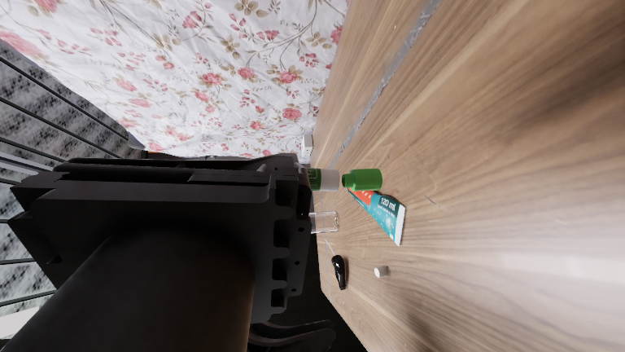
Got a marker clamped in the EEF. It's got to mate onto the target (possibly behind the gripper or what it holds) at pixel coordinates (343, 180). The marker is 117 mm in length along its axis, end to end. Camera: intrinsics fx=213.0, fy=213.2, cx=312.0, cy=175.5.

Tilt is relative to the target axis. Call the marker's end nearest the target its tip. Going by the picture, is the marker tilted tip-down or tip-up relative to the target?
tip-down

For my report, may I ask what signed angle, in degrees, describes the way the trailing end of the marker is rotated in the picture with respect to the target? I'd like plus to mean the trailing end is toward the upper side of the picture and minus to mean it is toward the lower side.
+5.3°

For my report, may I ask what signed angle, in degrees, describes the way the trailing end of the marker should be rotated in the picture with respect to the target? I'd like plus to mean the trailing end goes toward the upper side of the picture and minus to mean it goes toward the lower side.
-5.3°
